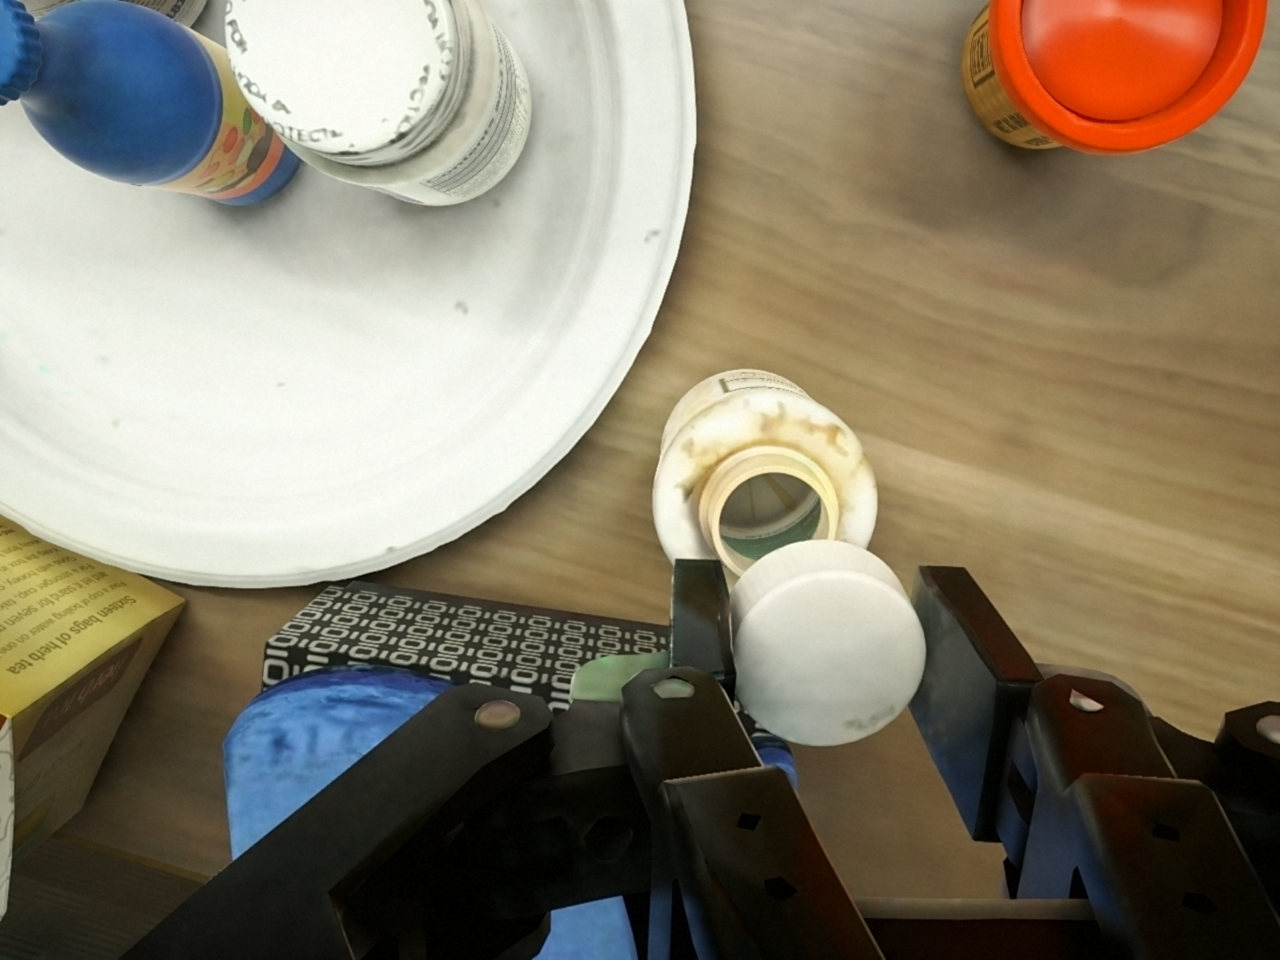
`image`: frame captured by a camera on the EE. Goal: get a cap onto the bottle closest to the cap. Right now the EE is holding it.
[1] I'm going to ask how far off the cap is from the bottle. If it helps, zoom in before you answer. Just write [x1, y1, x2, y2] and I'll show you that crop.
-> [540, 370, 930, 760]
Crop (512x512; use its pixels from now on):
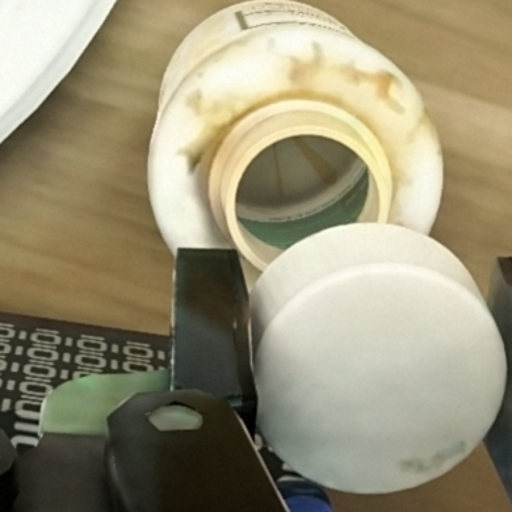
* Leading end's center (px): (360, 337)
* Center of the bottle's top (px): (306, 205)
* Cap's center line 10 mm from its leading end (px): (376, 379)
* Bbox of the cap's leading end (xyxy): [237, 221, 484, 446]
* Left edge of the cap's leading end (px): (235, 338)
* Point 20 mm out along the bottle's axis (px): (320, 241)

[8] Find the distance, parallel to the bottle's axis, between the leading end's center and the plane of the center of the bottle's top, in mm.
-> Unclear when looking along the axis: roughly 21 to 42 mm. A look from the side would help.
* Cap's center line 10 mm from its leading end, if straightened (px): (371, 365)
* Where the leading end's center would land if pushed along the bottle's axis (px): (332, 263)

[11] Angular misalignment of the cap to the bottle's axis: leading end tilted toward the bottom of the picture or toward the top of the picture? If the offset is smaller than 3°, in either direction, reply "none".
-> Up

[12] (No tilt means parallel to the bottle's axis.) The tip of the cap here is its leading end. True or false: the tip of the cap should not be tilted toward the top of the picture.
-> True

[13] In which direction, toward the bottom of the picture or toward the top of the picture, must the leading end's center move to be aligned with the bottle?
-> Up

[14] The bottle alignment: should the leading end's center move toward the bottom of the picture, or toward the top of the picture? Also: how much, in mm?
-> Up, 7.6 mm

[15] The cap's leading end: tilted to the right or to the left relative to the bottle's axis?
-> Left
